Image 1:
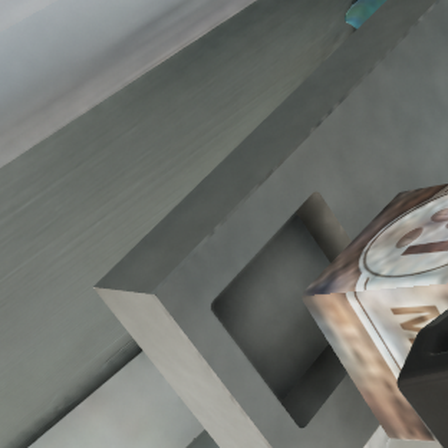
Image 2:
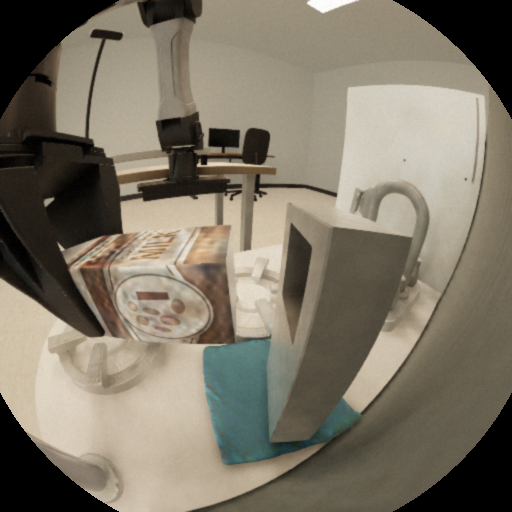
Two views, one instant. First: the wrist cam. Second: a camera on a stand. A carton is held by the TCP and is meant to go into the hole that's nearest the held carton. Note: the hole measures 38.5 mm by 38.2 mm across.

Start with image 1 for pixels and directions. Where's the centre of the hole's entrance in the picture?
[309, 308]

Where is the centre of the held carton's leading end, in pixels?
[397, 311]

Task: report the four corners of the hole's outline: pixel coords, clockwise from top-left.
[316, 188], [397, 310], [301, 431], [208, 306]

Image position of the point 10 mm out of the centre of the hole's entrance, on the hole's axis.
[337, 311]

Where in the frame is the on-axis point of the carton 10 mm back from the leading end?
[430, 309]

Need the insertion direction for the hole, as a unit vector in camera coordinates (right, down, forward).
[-0.67, 0.07, 0.74]

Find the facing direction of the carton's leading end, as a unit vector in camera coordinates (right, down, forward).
[-0.67, 0.18, 0.71]

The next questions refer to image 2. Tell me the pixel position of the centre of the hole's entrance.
[292, 277]

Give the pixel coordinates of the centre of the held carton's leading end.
[232, 280]

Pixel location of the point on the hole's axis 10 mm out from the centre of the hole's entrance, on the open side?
[268, 276]

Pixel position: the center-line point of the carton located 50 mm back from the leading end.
[128, 283]

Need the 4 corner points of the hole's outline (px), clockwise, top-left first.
[290, 222], [312, 246], [292, 346], [282, 294]

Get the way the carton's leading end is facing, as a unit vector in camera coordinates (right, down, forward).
[1.00, -0.05, 0.05]

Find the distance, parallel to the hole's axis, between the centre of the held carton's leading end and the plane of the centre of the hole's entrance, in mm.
24.2 mm

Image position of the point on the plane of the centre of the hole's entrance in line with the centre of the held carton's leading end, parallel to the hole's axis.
[290, 283]

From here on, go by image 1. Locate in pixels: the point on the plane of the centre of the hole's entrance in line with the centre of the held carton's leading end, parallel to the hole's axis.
[325, 303]

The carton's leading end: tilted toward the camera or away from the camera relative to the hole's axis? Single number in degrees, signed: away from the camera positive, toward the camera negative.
-0.1

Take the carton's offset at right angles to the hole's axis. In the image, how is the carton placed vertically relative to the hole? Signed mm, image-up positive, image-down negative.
+1.4 mm

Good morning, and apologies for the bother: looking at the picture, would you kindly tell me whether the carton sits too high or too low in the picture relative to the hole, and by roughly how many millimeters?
Too high, by 1.4 mm

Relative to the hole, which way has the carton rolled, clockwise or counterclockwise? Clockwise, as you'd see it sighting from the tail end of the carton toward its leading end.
clockwise

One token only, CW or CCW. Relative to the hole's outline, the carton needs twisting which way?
CCW

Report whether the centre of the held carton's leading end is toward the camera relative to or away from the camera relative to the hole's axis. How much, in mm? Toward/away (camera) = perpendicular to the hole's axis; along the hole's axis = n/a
away, 4.6 mm

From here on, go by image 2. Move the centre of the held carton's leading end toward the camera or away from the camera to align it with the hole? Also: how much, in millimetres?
toward, 4.1 mm
